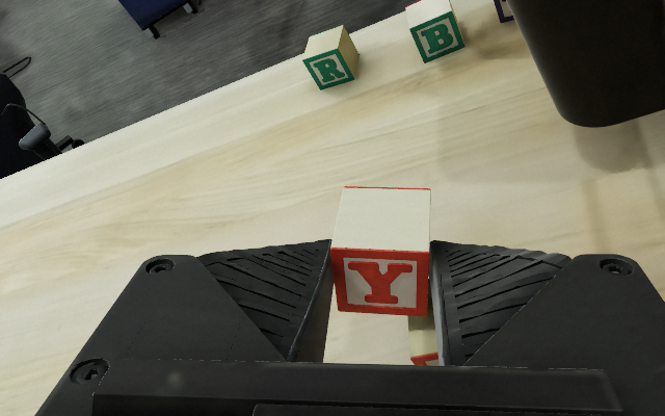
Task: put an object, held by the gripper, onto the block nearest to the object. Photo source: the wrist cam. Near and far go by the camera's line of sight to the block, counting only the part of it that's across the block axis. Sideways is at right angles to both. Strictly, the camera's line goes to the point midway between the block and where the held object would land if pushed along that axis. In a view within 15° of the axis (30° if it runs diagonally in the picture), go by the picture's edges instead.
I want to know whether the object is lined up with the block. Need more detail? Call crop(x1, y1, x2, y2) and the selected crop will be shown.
crop(260, 126, 550, 416)
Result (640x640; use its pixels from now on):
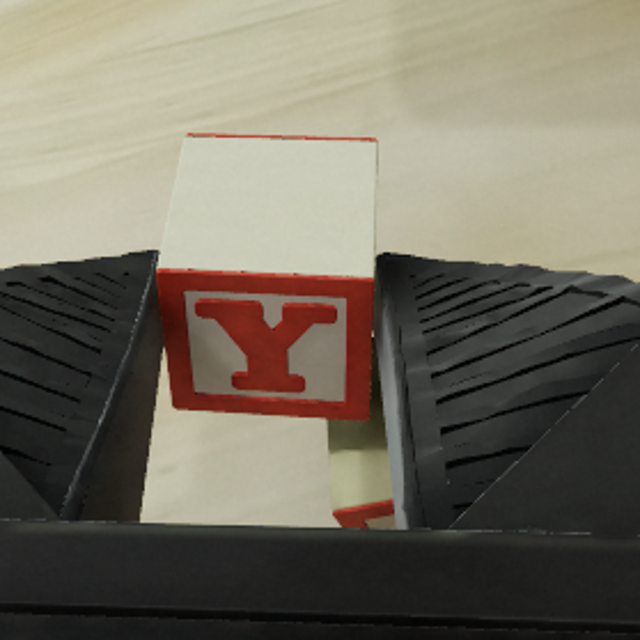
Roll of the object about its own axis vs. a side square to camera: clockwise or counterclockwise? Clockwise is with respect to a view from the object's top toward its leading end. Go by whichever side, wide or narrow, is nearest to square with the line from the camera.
Clockwise
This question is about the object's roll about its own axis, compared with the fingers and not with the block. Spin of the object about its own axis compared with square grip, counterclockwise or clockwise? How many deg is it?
4.3° clockwise
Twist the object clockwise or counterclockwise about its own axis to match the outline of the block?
Counterclockwise
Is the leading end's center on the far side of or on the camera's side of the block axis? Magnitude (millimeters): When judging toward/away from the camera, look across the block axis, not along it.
15 mm to the far side
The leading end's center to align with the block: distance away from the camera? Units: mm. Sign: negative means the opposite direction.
-15
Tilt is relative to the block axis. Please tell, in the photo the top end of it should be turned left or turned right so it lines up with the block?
left
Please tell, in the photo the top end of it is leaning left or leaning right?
right
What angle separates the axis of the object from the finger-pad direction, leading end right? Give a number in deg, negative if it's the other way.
0.1
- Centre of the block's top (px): [415, 408]
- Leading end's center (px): [277, 340]
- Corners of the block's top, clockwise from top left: [320, 348], [496, 305], [526, 478], [330, 516]
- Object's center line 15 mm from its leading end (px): [274, 271]
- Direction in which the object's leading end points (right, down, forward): [0.08, 0.76, 0.65]
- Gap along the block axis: 13 mm
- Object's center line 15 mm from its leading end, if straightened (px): [238, 286]
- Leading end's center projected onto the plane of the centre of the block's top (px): [307, 382]
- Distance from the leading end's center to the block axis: 19 mm
